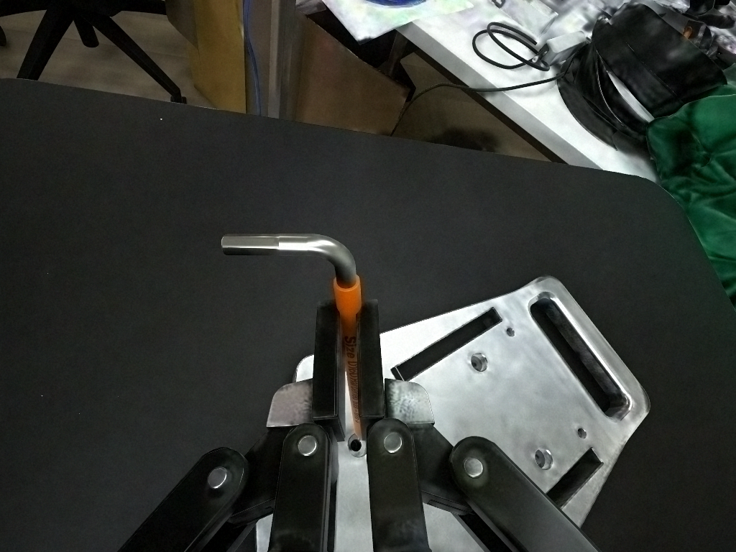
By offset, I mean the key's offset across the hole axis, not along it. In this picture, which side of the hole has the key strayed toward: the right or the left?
It has strayed toward the right.
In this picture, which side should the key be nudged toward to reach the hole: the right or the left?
It should be nudged toward the left.
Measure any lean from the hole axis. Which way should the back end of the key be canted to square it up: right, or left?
It should be canted right.
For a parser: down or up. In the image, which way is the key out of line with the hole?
up
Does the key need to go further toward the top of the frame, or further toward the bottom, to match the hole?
Further toward the bottom
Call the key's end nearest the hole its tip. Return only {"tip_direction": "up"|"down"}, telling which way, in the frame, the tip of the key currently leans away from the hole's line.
{"tip_direction": "down"}
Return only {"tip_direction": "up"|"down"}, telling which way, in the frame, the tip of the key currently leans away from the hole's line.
{"tip_direction": "down"}
